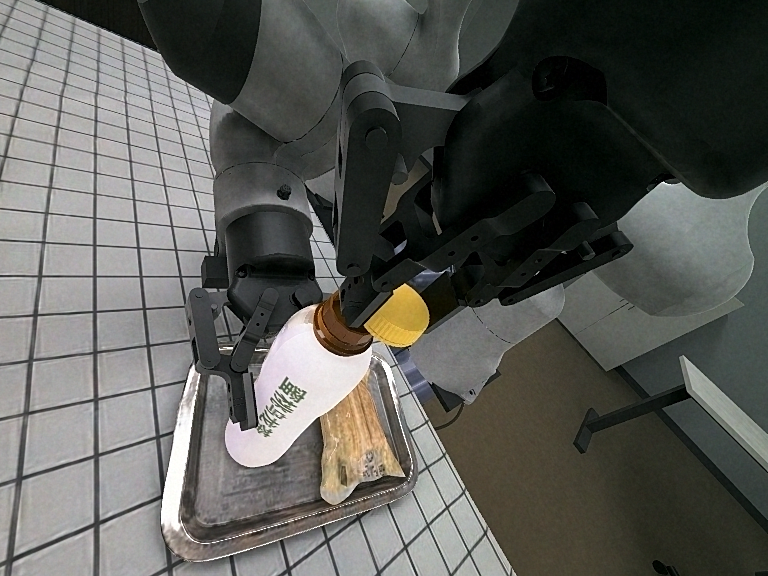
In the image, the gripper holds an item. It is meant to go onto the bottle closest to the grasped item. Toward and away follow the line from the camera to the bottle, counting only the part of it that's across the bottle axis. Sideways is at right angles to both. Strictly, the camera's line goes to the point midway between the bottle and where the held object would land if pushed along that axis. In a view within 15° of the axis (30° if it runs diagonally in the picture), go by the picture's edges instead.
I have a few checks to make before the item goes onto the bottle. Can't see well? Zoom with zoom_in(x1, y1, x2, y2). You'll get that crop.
zoom_in(280, 250, 440, 410)
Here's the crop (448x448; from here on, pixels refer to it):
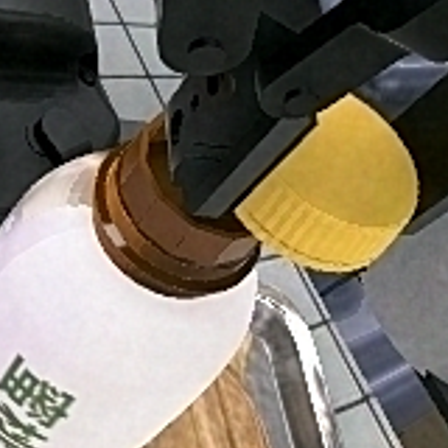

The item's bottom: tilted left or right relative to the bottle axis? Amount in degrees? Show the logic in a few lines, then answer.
Bottom at (305, 188)
10 mm back along its center line: (329, 158)
If it were straight, that would be at (332, 159)
The difference has a component of 3.1 px left
At about 5.1 px/mm, that's 3.1 / 5.1 = 0.6 mm
Its top leans asin(0.6 / 10) = 3° that way, so its bottom points right
Answer: Right, 3°

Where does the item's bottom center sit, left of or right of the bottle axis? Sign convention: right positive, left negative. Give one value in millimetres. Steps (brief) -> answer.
Bottom at (305, 188), bottle at (214, 169)
Gap along the axis ≈ 9.8 mm
Pushed straight on, it lands at (280, 215)
Its miss has a component of 79.9 px right
Scale that way ≈ 4.77 px/mm
Offset = 79.9 / 4.77 = 16.8 mm
Answer: 16.8

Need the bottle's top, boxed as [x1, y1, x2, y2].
[140, 106, 283, 239]

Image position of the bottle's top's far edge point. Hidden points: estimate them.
(249, 133)

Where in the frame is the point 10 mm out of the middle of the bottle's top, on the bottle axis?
(237, 140)

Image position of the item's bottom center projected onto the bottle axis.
(237, 140)

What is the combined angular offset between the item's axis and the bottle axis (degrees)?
4°
